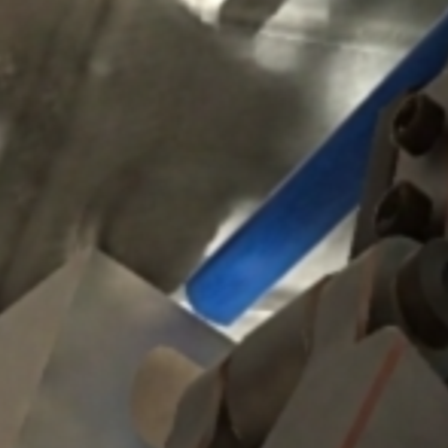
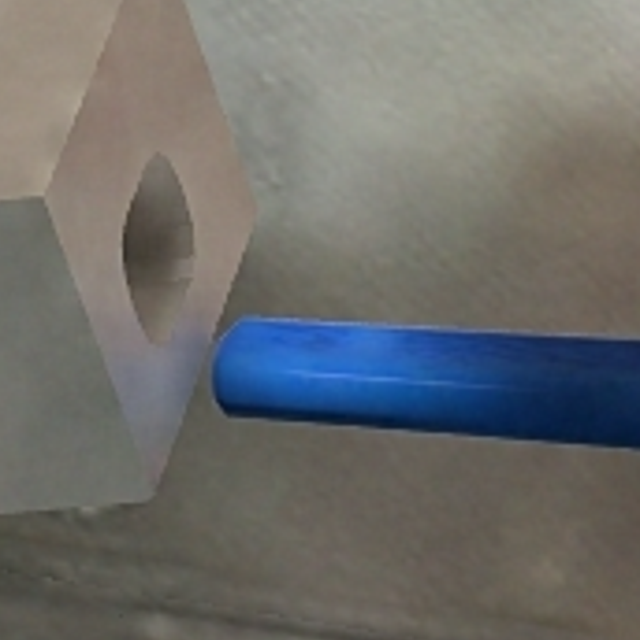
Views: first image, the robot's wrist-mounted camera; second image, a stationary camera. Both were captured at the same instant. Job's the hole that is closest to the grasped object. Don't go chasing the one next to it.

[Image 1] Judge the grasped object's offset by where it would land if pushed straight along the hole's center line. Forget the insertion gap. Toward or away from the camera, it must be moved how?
Toward the camera

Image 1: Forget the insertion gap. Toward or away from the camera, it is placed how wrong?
Too far away from the camera

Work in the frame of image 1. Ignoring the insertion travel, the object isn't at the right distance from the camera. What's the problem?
It's too far from the camera.

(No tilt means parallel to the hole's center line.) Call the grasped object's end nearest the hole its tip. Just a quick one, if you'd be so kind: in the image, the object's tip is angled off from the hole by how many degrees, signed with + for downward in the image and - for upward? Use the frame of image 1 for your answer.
+7°

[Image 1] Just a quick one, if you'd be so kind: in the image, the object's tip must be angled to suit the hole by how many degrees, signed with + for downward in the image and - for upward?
-7°

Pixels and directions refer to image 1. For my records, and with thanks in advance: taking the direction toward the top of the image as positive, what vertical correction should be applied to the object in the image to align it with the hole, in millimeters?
-9 mm

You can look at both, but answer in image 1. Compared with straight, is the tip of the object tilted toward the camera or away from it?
The tip is tilted 8° toward the camera.

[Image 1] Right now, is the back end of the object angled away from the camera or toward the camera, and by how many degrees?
Away from the camera, 8 degrees
